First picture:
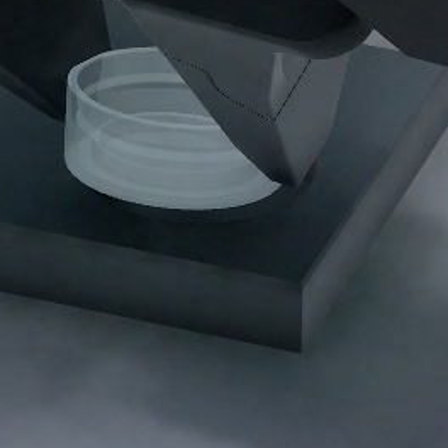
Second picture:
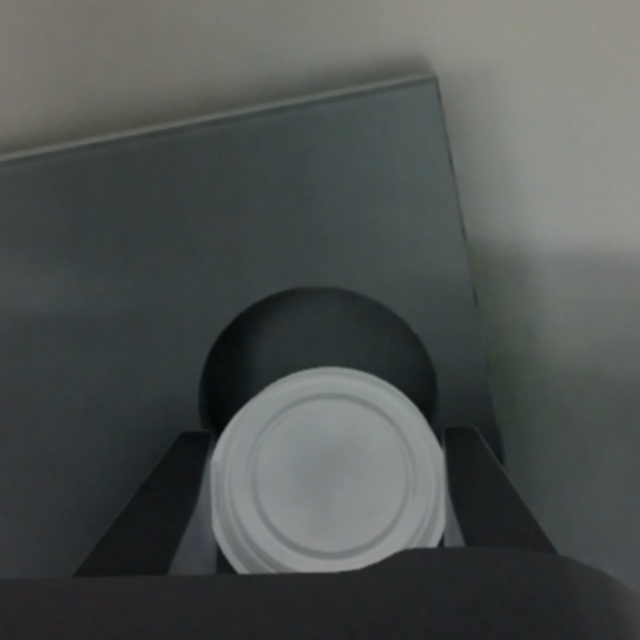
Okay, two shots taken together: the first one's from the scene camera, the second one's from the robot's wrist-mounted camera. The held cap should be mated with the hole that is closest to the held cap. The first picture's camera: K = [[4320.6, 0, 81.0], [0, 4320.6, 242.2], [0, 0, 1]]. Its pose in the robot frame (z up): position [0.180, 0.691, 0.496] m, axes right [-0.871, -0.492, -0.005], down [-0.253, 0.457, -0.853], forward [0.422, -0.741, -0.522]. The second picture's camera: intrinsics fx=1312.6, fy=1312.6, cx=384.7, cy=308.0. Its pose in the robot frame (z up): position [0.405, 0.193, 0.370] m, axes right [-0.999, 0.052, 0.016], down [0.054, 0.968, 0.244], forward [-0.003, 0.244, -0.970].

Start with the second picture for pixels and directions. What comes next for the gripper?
Swing the held cap's tail end 10° away from the viewer, pivoting on its leading end. Move the held cap 2.5 mm to the left and 8.8 mm toward the viewer. Then guide it straight in.

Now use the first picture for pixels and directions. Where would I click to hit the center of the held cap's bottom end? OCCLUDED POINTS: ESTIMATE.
x=174, y=169

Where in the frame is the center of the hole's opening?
x=198, y=160

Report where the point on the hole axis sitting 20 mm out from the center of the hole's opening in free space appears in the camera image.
x=199, y=30

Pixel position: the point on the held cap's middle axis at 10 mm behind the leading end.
x=180, y=98

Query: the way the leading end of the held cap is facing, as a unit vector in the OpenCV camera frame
[-0.08, 0.92, 0.38]

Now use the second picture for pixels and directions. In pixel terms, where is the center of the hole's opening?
x=318, y=403

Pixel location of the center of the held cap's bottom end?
x=331, y=476

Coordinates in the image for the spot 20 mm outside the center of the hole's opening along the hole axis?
x=313, y=455

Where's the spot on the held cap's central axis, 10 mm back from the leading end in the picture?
x=328, y=491

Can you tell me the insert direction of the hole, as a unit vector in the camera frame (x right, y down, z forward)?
[-0.02, -0.24, 0.97]

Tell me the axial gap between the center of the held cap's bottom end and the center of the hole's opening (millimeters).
3.7 mm

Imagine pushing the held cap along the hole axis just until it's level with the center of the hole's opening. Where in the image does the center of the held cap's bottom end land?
x=332, y=466

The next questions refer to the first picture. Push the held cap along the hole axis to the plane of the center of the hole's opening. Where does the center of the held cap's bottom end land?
x=174, y=193
